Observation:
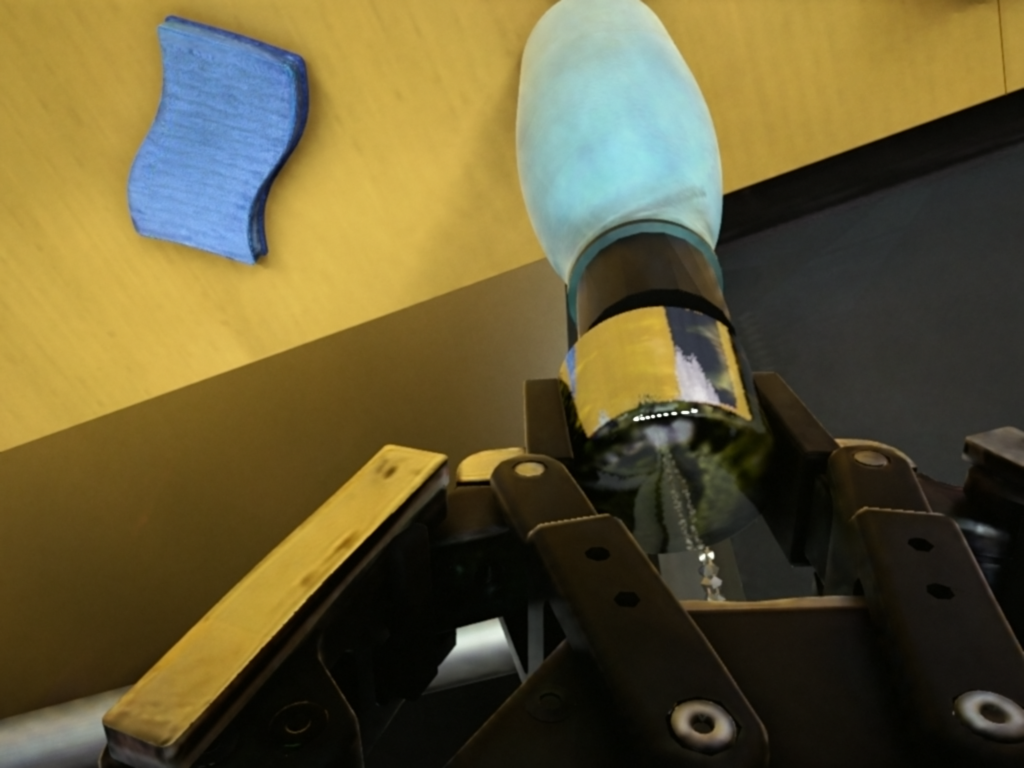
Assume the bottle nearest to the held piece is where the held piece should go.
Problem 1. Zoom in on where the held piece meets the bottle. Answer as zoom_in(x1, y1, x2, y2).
zoom_in(490, 180, 810, 500)
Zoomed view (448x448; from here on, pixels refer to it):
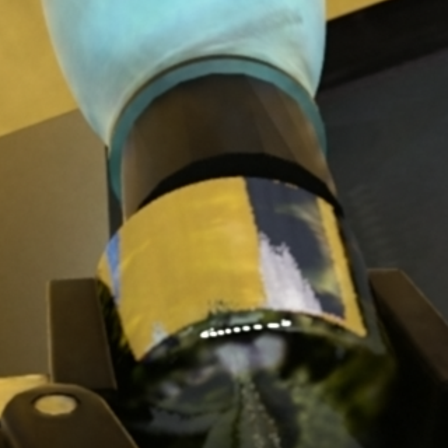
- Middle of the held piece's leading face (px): (226, 283)
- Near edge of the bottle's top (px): (216, 154)
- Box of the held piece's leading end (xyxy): [95, 175, 361, 377]
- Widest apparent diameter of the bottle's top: 223 px
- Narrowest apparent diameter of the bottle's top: 184 px
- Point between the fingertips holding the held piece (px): (223, 331)
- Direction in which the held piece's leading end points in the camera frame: [0.01, -0.65, 0.76]
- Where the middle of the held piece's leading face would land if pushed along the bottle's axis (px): (220, 254)
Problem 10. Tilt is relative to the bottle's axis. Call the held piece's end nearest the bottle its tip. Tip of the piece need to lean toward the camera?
No
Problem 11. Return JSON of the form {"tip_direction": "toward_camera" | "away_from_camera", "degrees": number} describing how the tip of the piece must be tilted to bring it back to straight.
{"tip_direction": "away_from_camera", "degrees": 7}
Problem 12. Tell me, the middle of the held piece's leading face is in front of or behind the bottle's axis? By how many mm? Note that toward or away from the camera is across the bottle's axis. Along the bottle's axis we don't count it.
0.2 mm behind
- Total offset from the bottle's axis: 2.4 mm
